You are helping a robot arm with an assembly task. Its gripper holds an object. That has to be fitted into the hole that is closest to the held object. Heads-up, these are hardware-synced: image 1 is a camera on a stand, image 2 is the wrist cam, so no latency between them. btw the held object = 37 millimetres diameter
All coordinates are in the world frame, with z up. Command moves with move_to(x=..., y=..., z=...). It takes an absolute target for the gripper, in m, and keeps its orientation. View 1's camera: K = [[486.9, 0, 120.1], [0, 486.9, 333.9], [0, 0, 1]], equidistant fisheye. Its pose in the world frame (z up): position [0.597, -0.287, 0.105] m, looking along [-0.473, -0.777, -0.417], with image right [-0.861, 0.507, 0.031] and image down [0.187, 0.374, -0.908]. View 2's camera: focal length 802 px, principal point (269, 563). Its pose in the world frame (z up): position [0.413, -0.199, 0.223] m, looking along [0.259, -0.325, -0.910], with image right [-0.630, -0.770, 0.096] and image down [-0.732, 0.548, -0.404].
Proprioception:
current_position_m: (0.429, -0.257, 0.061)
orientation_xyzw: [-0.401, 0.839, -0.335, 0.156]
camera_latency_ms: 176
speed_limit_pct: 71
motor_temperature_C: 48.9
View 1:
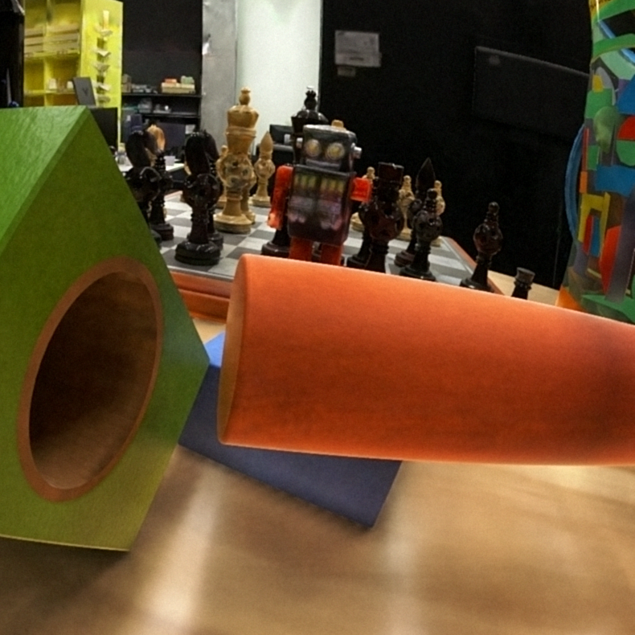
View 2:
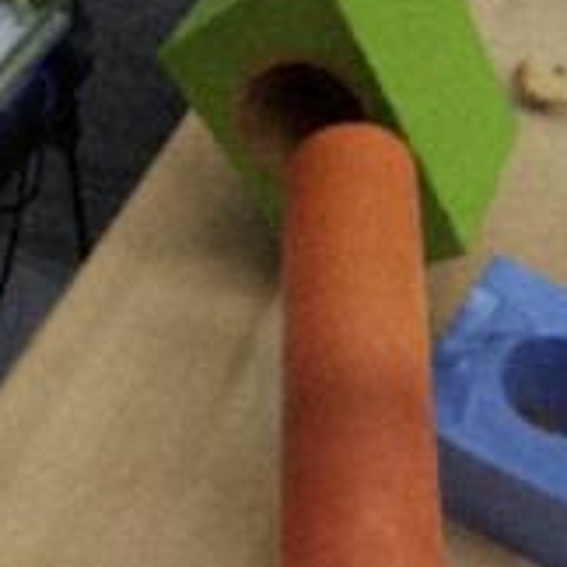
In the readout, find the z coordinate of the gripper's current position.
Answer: 0.061 m

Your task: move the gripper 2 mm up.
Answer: move_to(x=0.429, y=-0.257, z=0.063)
